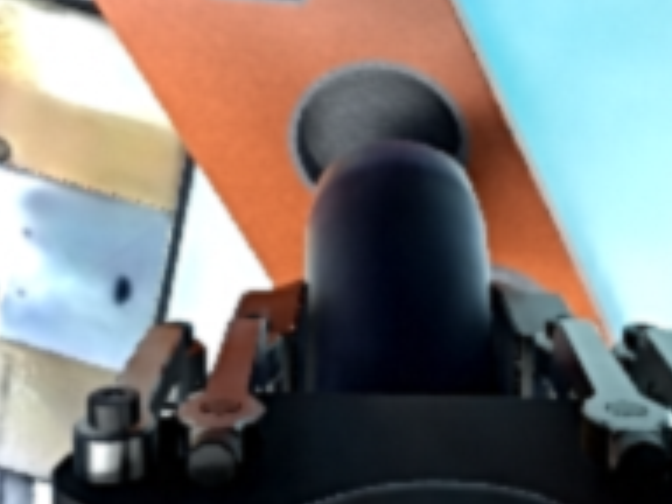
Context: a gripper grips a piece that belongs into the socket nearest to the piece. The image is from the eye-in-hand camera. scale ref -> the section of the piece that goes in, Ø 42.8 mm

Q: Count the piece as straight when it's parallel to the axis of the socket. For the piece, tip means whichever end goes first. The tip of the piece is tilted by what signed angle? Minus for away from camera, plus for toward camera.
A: +9°

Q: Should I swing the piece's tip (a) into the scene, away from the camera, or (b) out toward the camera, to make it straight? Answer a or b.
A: a

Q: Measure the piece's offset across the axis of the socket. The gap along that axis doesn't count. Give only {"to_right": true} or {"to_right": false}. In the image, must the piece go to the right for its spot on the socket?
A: {"to_right": false}

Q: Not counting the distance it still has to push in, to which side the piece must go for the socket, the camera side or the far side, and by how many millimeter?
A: To the camera side, 9 mm.

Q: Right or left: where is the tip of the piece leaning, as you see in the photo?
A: left

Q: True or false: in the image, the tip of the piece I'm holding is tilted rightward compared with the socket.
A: False

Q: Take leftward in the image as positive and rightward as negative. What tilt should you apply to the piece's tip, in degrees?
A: -8°
